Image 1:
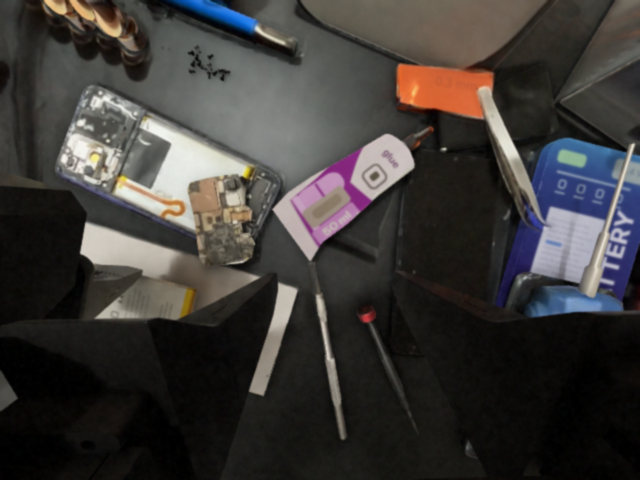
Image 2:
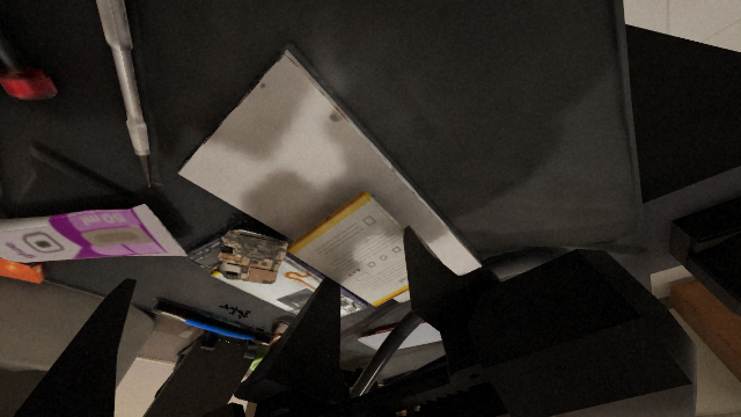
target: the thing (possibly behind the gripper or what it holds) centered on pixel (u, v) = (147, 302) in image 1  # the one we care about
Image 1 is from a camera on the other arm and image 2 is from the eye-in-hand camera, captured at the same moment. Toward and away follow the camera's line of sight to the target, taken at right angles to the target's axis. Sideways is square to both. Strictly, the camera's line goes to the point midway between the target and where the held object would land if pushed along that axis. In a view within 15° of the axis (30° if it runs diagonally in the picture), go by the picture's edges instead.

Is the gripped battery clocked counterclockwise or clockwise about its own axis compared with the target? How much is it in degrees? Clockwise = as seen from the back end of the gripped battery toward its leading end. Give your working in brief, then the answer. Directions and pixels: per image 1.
Across its leading end, its midline runs from (53, 297) to (188, 329)
Matched to the target, that would run from (53, 297) to (188, 329)
So it's rolled about 0°
Answer: 0°

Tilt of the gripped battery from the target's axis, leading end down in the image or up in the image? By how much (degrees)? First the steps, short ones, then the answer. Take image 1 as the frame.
Leading end at (123, 314)
10 mm back along its center line: (109, 321)
If it were straight, that would be at (108, 320)
The difference has a component of 1.9 px down in the image
At about 1.53 px/mm, that's 1.9 / 1.53 = 1.2 mm
Its back end leans asin(1.2 / 10) = 7° that way, so its leading end points up in the image
Answer: 7° up
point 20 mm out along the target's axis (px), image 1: (124, 312)
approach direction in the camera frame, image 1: [-0.02, -0.04, 1.00]
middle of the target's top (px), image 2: (368, 234)
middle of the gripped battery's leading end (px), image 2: (370, 257)
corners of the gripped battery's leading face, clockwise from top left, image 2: (286, 245), (364, 188), (444, 266), (375, 302)
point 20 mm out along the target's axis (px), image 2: (369, 257)
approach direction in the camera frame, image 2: [-0.04, -0.71, 0.71]
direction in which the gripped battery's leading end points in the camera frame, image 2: [-0.06, -0.61, 0.79]
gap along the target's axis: 20.2 mm
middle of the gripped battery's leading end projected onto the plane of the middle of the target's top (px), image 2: (369, 233)
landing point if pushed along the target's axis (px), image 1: (146, 304)

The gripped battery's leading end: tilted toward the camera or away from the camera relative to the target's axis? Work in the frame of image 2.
away

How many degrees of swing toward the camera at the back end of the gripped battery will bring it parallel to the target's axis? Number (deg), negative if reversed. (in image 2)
-7
